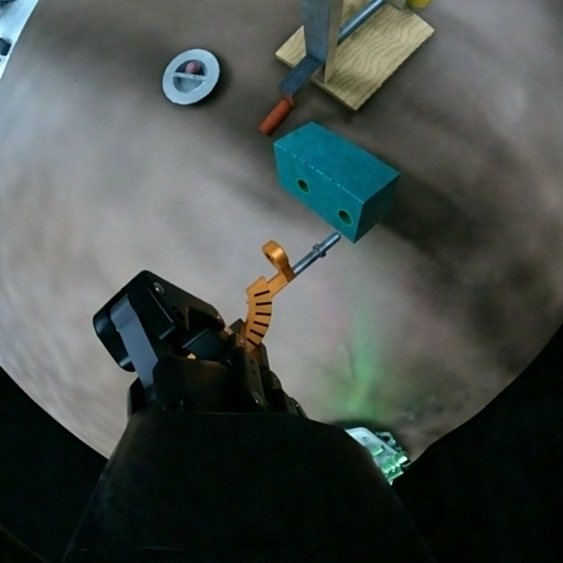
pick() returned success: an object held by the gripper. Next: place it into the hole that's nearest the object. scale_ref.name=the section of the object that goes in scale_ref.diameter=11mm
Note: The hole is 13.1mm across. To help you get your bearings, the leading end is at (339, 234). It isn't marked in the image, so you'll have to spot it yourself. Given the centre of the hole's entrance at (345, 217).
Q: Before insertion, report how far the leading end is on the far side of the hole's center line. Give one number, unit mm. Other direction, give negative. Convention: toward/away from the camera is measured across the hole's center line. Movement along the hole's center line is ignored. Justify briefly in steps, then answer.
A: Leading end at (339, 234), hole at (345, 217)
Gap along the axis ≈ 14.9 mm
Pushed straight in, it lands at (352, 223)
Its miss has a component of 1.7 px nearer to the camera
Scale that way ≈ 0.66 px/mm
Offset = 1.7 / 0.66 = 2.6 mm
So: -2.6
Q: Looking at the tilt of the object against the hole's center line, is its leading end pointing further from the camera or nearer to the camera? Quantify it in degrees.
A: 3° nearer
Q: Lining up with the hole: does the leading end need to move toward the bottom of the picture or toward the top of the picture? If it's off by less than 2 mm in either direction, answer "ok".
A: up
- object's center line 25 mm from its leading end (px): (314, 254)
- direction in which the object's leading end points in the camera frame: [0.76, -0.64, 0.15]
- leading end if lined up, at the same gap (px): (331, 228)
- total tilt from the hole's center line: 4°
